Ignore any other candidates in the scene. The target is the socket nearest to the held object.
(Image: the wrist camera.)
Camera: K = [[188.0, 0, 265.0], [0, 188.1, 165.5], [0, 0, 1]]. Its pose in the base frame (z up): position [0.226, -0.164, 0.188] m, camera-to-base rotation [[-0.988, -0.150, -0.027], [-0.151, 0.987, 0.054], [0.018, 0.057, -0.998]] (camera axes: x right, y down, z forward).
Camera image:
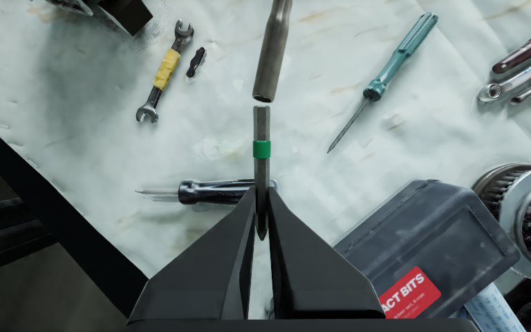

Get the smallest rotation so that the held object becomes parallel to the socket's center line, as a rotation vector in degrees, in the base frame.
[11, -1, -12]

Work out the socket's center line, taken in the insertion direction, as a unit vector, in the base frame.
[-0.06, -1.00, 0.02]
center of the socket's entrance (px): x=262, y=99

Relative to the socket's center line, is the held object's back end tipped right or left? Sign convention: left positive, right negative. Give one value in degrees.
-12

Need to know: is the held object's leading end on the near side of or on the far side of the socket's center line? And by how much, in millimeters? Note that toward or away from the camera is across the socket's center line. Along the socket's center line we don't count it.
0 mm
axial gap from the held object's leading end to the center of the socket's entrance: 4 mm
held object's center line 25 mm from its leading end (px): x=261, y=151
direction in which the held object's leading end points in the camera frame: [0.00, -0.97, -0.25]
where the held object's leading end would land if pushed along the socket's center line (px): x=263, y=99
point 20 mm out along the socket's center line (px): x=255, y=135

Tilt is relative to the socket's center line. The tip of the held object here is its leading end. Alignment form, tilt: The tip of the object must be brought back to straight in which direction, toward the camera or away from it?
The tip must be brought back 10° away from the camera.

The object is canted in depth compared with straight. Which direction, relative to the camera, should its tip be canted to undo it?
Away from the camera
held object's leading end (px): x=261, y=105
